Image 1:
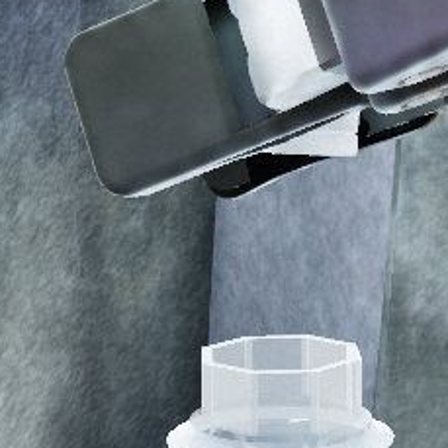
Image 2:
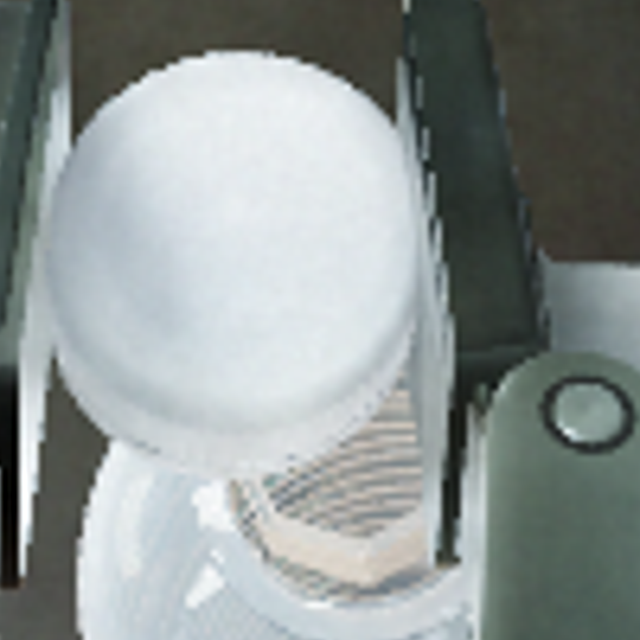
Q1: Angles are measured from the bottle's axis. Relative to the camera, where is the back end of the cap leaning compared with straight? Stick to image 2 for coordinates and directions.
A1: Toward the camera

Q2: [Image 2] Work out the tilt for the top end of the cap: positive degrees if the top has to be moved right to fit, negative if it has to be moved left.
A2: -7.4°

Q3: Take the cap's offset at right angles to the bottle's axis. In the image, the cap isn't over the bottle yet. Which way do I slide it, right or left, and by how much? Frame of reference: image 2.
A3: Right, 7.0 mm

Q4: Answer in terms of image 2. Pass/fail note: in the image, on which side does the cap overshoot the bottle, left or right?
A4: Left

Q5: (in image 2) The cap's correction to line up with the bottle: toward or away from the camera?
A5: Toward

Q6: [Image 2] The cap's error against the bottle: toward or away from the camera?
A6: Away
